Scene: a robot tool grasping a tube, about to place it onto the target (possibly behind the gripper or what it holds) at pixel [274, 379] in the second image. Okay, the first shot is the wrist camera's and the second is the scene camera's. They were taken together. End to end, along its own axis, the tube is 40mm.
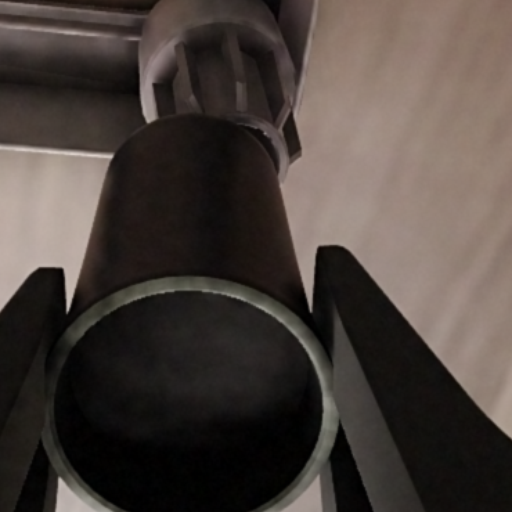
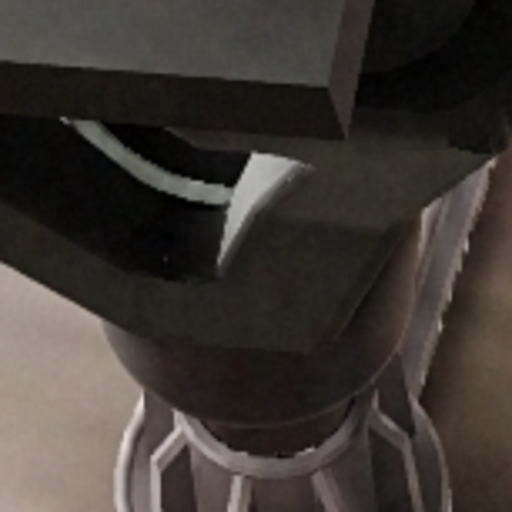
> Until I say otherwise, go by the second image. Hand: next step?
Tilt the tube's rear end 4 degrees towards the camera, pivoting on its leading end. Shift the tube 6.1 mm towards the camera. Then slide it straight on.
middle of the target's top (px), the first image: (234, 164)
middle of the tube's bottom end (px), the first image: (191, 188)
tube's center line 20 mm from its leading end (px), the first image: (190, 281)
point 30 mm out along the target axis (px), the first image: (267, 309)
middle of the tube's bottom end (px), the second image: (253, 292)
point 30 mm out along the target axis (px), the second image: (263, 214)
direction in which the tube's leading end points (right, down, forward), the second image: [-0.05, 0.40, 0.92]
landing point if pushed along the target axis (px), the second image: (254, 300)
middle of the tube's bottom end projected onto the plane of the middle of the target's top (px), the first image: (190, 183)

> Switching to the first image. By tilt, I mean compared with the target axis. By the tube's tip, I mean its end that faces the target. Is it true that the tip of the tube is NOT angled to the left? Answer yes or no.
yes

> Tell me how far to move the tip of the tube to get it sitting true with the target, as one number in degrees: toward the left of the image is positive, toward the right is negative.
4°
